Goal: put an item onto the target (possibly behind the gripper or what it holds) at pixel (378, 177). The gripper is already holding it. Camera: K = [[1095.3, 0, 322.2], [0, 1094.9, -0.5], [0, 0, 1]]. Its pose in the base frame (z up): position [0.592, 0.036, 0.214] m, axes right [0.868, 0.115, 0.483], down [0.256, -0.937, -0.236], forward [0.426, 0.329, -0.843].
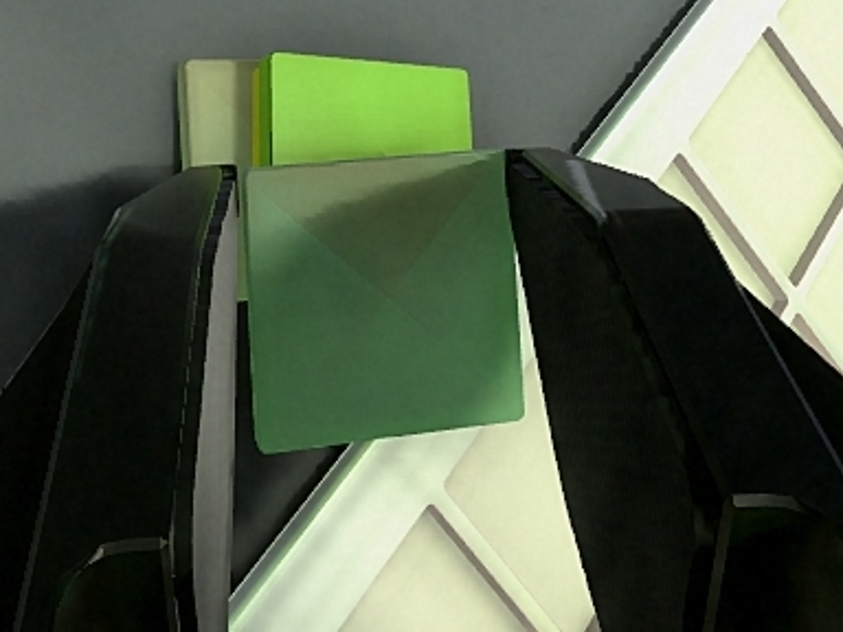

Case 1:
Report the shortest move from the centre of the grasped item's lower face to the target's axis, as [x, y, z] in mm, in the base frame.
[3.9, 13.1, 0.0]
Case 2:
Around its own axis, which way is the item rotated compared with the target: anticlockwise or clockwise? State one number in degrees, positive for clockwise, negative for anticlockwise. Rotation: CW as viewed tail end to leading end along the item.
-6
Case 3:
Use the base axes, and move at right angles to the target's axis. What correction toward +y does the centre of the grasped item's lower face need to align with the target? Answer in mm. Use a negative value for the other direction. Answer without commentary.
13.1
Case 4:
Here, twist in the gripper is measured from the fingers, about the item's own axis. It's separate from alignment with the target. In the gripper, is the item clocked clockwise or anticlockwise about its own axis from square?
Anticlockwise
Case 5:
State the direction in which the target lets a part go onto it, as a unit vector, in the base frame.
[0.00, 0.00, -1.00]
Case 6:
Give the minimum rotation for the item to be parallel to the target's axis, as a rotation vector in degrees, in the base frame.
[-15, 15, 0]
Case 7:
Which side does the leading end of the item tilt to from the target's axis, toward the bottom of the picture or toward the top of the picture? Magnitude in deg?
Up, 10 degrees
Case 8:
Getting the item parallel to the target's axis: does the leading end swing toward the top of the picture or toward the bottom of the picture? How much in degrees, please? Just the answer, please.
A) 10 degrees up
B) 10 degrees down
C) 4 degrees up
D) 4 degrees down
B
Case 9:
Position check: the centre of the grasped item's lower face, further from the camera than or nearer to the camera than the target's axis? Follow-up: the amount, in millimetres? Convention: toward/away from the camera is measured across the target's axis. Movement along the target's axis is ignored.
Nearer, 7.0 mm
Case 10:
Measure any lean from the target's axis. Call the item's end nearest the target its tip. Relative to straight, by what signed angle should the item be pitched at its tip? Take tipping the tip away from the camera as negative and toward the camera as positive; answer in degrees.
+19°
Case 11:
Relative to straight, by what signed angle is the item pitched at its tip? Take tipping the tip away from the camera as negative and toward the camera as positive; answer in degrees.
-19°
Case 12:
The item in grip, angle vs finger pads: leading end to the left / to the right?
Left
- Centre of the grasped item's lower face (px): (379, 291)
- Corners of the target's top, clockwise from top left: (269, 49), (469, 68), (483, 298), (272, 305)
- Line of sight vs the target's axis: 32 degrees
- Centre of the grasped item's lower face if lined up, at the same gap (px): (422, 168)
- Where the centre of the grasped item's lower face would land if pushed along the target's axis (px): (336, 292)
